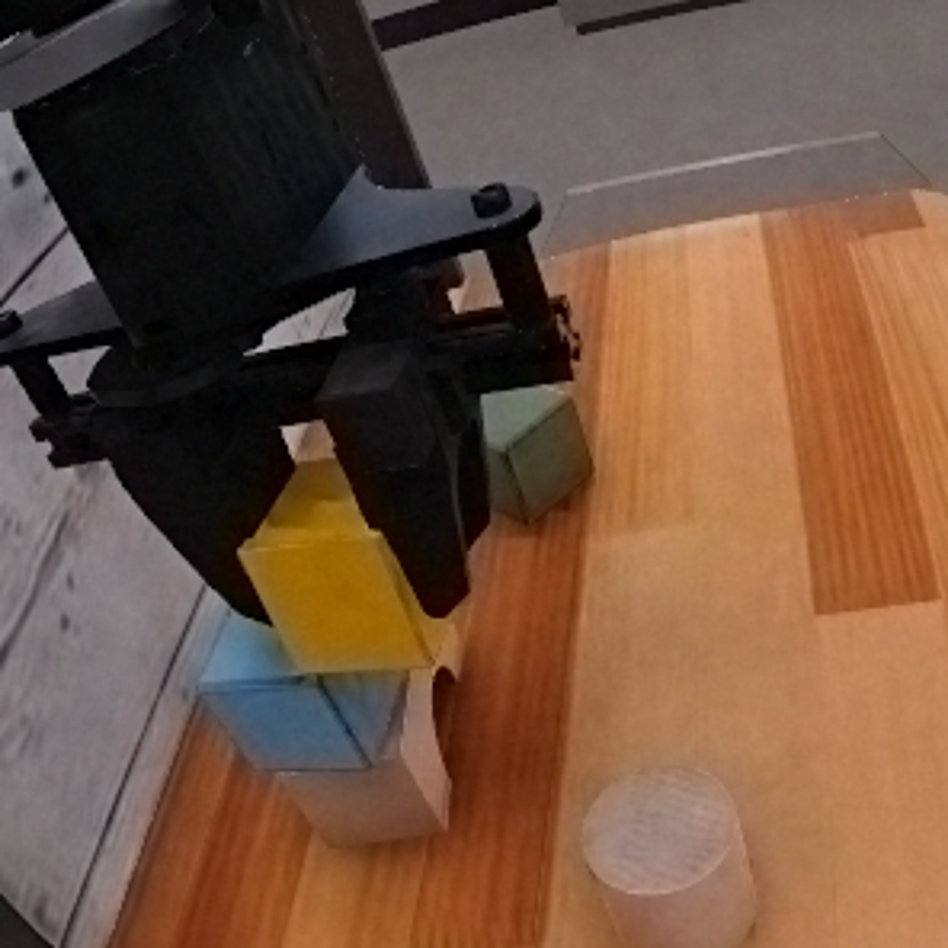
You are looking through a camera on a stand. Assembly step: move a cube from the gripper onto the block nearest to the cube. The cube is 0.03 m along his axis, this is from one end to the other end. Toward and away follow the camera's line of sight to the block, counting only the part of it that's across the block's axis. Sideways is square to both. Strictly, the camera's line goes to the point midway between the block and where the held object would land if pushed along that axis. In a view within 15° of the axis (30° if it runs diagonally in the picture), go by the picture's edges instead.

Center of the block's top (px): [299, 576]
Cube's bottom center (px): [387, 623]
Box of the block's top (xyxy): [191, 477, 398, 687]
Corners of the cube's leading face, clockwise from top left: [345, 582], [474, 571], [436, 670], [297, 677]
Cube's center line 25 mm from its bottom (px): [340, 516]
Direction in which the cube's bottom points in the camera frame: [0.28, 0.77, 0.58]
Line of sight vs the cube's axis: 56 degrees
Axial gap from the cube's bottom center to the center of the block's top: 3.4 mm
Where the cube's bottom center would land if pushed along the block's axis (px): [393, 635]
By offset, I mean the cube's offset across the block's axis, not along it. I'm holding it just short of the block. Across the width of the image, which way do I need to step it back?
To the left.
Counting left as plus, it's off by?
-11.0 mm
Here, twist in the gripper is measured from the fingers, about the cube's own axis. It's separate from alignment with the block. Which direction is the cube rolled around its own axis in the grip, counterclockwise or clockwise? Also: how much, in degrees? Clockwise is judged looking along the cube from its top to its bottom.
0 degrees
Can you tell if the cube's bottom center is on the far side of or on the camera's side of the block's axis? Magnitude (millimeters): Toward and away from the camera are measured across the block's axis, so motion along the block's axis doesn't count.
Camera's side, 32.3 mm
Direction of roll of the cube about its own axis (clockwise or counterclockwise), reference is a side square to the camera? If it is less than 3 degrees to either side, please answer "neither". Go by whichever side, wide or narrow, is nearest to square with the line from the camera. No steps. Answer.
Clockwise
